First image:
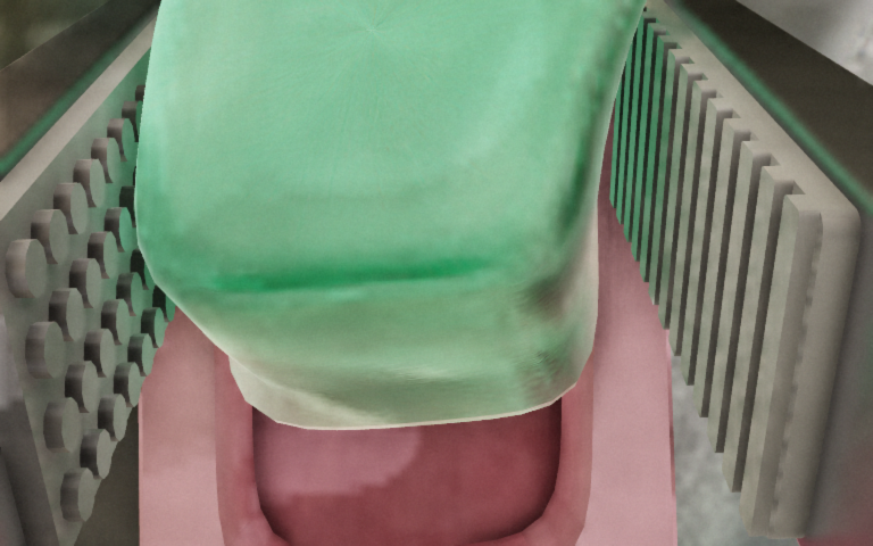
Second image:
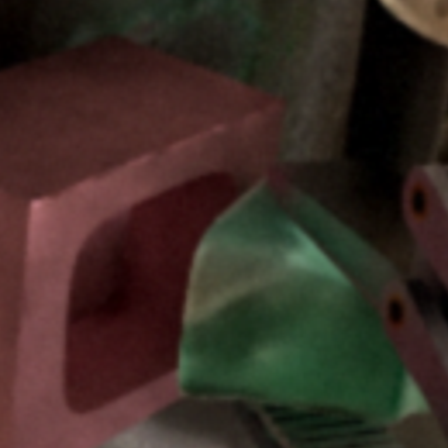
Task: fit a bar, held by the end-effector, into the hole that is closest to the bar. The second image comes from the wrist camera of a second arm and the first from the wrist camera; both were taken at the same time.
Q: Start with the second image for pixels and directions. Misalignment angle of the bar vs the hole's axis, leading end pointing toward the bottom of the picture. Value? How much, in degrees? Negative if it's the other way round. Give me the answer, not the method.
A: 7
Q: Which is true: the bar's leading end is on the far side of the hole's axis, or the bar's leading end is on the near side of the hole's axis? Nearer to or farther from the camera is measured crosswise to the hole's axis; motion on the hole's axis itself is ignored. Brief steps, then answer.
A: Leading end at (232, 282), hole at (151, 293)
Gap along the axis ≈ 6.4 mm
Pushed straight in, it lands at (207, 271)
Its miss has a component of 40.6 px to the far side
Scale that way ≈ 2.54 px/mm
Offset = 40.6 / 2.54 = 16.0 mm
Answer: Far side
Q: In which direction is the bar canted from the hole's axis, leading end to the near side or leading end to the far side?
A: Near side
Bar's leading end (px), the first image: (414, 216)
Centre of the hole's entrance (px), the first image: (406, 378)
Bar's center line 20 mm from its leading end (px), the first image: (411, 145)
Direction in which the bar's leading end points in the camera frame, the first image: [-0.01, 0.27, 0.96]
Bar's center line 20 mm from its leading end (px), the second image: (324, 312)
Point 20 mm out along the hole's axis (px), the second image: (233, 332)
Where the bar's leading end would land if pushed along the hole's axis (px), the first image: (414, 222)
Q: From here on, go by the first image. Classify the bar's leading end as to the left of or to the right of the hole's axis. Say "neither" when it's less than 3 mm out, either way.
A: neither
